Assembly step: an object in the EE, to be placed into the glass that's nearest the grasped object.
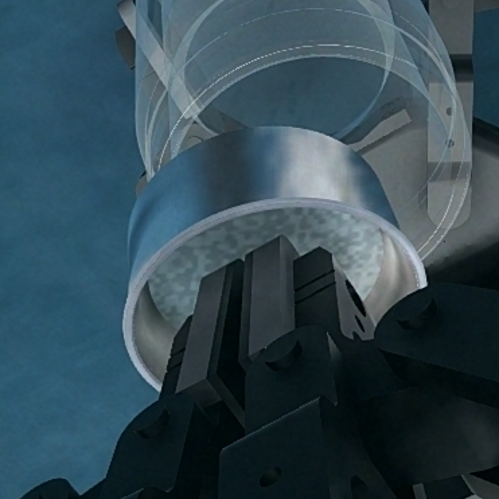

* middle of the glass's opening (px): (314, 186)
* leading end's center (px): (259, 232)
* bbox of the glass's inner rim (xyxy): [172, 58, 454, 295]
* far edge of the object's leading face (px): (278, 320)
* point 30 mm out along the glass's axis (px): (339, 286)
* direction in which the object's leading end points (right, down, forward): [-0.17, -0.64, 0.75]
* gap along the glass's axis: 11 mm
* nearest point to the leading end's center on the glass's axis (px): (323, 220)
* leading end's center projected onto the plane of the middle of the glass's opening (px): (253, 197)
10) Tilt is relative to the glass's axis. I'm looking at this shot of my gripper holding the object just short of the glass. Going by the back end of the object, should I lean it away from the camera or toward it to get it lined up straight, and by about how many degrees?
Toward the camera, 5°
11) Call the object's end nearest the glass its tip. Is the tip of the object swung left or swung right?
It's swung left.
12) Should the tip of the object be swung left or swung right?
It should be swung right.
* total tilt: 6 degrees
